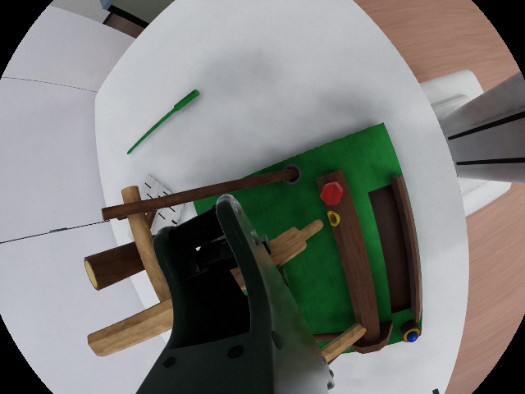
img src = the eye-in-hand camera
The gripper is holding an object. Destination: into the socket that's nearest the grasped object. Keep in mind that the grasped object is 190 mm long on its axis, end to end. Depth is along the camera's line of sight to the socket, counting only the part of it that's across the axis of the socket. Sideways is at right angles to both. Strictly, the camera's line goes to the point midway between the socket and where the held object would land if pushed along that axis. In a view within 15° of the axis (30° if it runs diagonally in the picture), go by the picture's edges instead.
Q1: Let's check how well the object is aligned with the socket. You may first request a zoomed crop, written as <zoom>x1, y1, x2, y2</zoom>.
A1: <zoom>250, 170, 350, 270</zoom>
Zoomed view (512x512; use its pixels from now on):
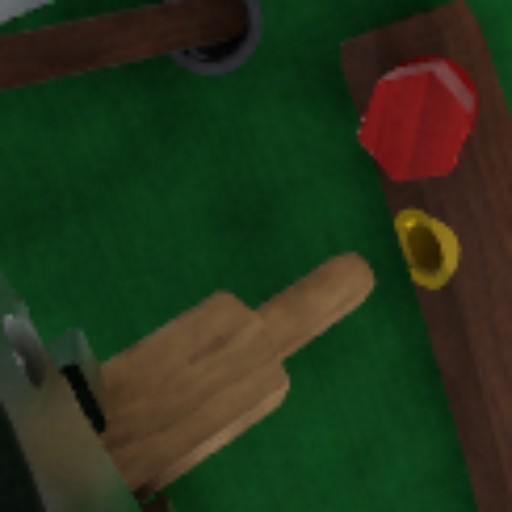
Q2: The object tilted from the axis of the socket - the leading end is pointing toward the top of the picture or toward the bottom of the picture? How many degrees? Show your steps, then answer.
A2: Leading end at [360, 270]
30 mm back along its center line: [206, 377]
If it were straight, that would be at [190, 349]
The difference has a component of 31.7 px toward the bottom of the picture
At about 7.33 px/mm, that's 31.7 / 7.33 = 4.3 mm
Its rear end leans asin(4.3 / 30) = 8° that way, so its leading end points toward the top of the picture
Final answer: Up, 8°
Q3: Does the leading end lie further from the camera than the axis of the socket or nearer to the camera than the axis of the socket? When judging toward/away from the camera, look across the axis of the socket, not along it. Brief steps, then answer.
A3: Leading end at [360, 270], socket at [422, 248]
Gap along the axis ≈ 17.5 mm
Pushed straight in, it lands at [443, 229]
Its miss has a component of 27.8 px nearer to the camera
Scale that way ≈ 3.74 px/mm
Offset = 27.8 / 3.74 = 7.4 mm
Final answer: Nearer
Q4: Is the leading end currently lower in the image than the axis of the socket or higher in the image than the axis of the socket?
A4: Higher
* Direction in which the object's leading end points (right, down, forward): [0.82, -0.42, 0.39]
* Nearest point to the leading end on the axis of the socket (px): [340, 289]
